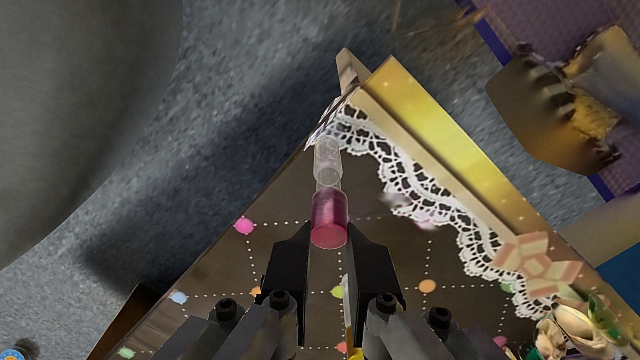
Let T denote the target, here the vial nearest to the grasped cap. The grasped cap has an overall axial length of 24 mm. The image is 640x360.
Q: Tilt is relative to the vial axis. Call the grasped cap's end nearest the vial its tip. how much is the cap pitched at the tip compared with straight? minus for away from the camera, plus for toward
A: +15°
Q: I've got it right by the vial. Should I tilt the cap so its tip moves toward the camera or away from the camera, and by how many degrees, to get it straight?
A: Tip away from the camera, 15°
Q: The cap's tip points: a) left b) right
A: b
